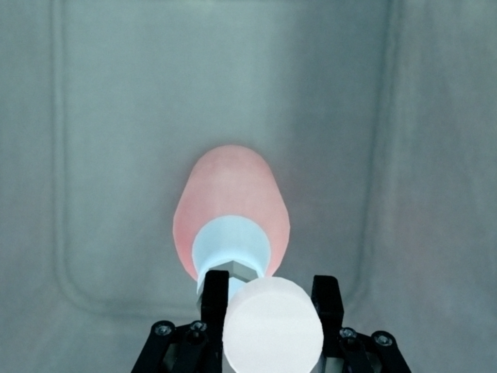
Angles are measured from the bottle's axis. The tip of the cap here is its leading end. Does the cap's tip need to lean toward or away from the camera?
It needs to lean toward the camera.

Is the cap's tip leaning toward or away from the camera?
It's leaning away from the camera.

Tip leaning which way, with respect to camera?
Away from the camera.

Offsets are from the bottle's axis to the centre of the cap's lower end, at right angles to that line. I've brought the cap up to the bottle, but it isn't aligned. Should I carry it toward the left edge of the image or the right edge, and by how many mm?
The left edge, 13 mm

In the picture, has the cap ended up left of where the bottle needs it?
No
